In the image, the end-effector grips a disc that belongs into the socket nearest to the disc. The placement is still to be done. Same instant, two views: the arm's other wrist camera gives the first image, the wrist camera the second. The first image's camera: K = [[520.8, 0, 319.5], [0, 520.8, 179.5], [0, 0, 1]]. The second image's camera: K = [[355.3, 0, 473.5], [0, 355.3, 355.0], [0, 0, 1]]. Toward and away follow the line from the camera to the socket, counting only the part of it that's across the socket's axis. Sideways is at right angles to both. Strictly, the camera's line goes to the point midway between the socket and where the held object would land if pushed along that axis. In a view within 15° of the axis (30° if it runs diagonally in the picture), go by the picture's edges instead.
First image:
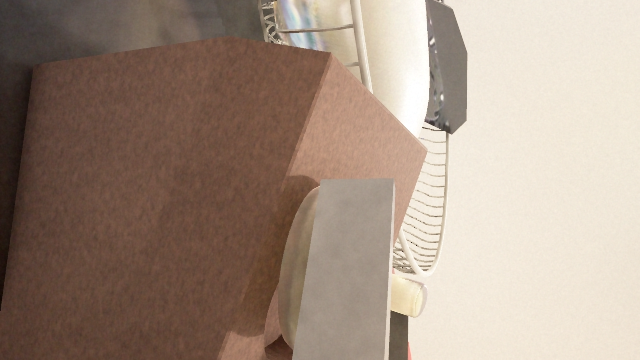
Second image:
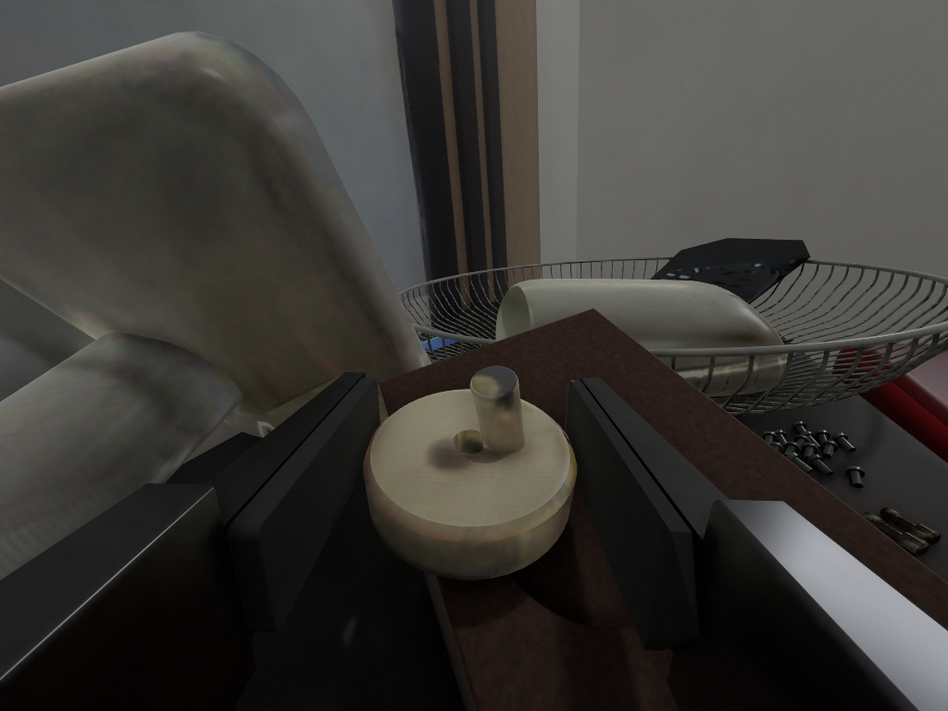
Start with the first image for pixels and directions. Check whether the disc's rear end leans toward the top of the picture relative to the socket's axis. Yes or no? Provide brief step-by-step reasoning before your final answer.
Leading end at (310, 265)
20 mm back along its center line: (390, 279)
If it were straight, that would be at (381, 295)
The difference has a component of 18.7 px toward the top of the picture
At about 4.37 px/mm, that's 18.7 / 4.37 = 4.3 mm
Its rear end leans asin(4.3 / 20) = 12° that way, so its leading end points toward the bottom of the picture
Final answer: yes
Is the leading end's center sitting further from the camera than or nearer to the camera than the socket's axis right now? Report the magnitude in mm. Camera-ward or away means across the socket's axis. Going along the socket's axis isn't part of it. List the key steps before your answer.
The first image: leading end at (310, 265), socket at (311, 300)
The second image: leading end at (470, 486), socket at (584, 507)
Let g be the gap along the axis, d the offset away from the first image's camera, and s the offset downward in the first image
s ≈ -8.2 mm
In the first image it looks -3.9 mm out along the axis: 0.89 g + 0.45 d + 0.01 s = -3.9
In the second image it looks -22.7 mm across the axis (right is positive): 0.77 d + 0.63 s = -22.7
Solving: g = 7.2 mm, d = -22.8 mm
Final answer: 22.8 mm nearer
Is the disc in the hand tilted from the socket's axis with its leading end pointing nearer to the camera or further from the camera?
nearer
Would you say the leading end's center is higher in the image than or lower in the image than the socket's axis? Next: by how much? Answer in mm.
8.2 mm higher
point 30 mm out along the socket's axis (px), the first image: (406, 344)
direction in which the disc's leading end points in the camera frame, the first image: [-0.94, -0.12, 0.32]
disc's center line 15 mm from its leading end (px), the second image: (470, 429)
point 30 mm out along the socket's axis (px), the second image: (604, 419)
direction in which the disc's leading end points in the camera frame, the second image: [-0.01, 0.89, 0.45]
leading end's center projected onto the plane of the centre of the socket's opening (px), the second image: (473, 503)
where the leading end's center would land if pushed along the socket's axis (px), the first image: (287, 255)
